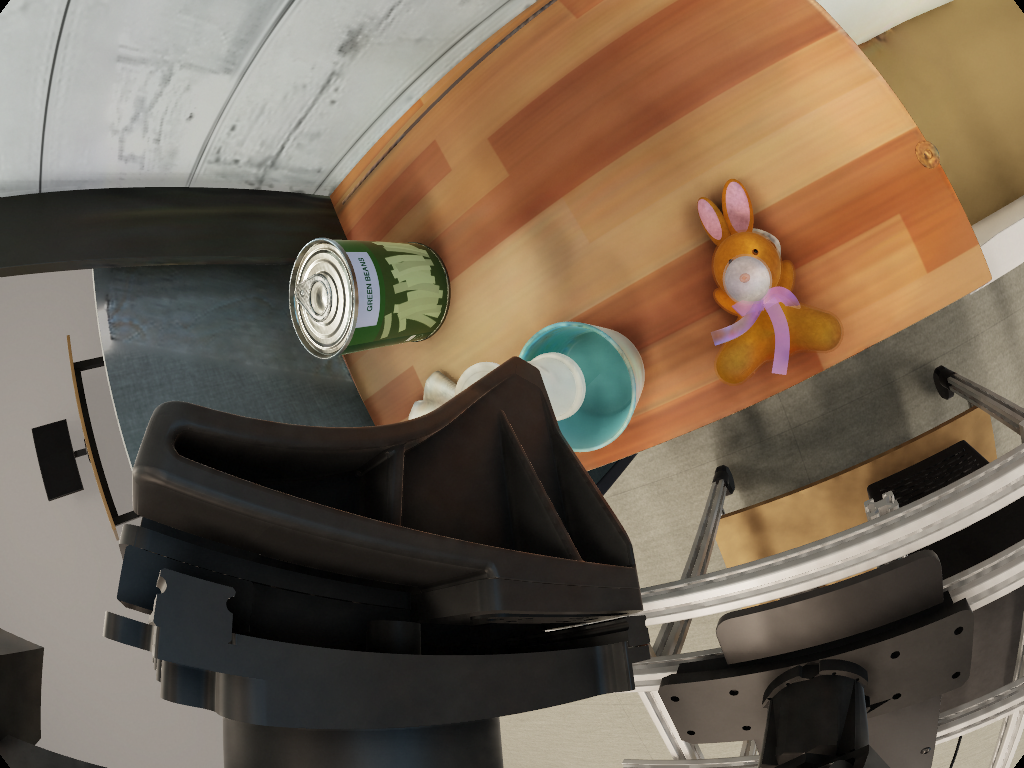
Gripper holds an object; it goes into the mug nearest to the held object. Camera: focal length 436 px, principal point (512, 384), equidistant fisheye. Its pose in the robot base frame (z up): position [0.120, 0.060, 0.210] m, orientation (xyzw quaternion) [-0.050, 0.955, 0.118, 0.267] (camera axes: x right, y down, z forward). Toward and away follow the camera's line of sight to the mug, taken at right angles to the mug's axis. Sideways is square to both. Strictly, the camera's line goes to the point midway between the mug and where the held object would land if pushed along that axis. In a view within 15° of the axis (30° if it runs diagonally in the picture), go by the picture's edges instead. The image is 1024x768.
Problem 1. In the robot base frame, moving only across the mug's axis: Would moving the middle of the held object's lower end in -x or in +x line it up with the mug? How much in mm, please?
-x, 6.0 mm
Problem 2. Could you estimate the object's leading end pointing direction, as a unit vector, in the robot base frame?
[-0.03, 0.06, -1.00]
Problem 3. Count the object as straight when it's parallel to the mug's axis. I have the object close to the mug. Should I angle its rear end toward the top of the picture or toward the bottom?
Bottom
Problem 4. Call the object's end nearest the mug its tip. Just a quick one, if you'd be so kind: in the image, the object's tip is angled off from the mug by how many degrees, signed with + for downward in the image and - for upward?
+3.9°
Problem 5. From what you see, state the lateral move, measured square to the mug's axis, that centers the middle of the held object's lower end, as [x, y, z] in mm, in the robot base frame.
[-6.0, 1.0, 0.0]
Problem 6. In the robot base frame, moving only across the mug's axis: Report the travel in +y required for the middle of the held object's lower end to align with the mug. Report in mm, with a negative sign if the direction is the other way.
1.0
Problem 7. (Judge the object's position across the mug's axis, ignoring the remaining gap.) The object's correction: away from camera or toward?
Toward the camera.
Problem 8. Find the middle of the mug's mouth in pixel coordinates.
(570, 389)
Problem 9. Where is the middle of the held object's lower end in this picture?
(555, 385)
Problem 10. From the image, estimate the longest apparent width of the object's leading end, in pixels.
67 px
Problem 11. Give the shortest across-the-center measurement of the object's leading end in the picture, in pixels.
59 px
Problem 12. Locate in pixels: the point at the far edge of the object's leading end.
(529, 398)
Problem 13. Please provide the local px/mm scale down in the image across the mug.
2.3
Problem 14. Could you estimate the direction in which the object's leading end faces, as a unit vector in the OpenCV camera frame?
[0.54, -0.13, 0.83]
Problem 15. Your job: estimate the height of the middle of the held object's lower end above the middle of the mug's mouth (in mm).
3.2 mm
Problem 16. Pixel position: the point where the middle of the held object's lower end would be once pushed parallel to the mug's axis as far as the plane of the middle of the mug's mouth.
(558, 384)
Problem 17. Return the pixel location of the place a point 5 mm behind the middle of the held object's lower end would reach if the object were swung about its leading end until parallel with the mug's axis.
(550, 388)
